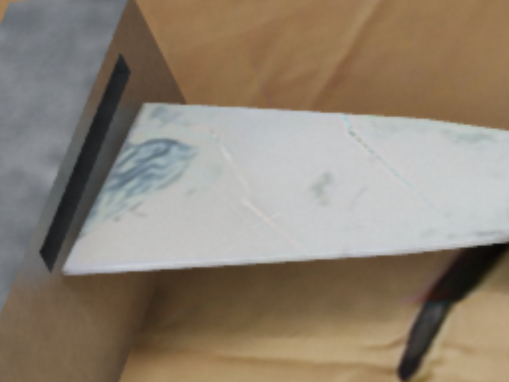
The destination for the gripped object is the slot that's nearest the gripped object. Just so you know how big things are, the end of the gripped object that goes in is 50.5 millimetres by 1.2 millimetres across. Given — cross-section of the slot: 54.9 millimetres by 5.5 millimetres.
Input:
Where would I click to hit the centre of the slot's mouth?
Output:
(86, 160)
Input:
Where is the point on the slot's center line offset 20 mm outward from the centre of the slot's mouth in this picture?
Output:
(180, 152)
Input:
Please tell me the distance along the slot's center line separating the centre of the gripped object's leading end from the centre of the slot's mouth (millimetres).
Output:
0.9
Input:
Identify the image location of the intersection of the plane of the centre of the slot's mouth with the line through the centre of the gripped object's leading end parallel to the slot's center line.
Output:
(99, 187)
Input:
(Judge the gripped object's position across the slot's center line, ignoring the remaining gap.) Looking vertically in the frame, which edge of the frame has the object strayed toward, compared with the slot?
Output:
The bottom edge
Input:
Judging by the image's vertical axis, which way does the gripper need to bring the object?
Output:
Up
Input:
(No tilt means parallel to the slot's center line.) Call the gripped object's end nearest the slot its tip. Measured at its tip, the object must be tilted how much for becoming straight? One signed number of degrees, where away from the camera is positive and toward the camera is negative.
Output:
+4.0°
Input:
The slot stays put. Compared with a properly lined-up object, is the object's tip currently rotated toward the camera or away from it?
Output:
The tip is rotated 4.0° toward the camera.
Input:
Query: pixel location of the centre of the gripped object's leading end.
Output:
(103, 187)
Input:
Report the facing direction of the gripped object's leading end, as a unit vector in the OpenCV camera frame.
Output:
[-0.90, -0.01, 0.43]
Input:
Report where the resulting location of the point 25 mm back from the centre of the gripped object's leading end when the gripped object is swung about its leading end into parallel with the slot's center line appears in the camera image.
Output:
(221, 176)
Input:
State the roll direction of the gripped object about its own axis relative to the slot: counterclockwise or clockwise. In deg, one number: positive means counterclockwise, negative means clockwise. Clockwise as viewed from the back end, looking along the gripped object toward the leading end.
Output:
-5.2
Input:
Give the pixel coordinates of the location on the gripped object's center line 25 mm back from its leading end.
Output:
(225, 188)
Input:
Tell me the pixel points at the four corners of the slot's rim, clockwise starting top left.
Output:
(120, 51), (131, 72), (50, 273), (39, 253)
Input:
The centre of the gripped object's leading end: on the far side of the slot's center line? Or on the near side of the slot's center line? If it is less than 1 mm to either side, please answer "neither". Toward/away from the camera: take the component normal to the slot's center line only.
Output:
far side
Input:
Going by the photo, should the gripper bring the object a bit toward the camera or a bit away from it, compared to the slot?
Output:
A bit toward the camera, 4.4 mm.
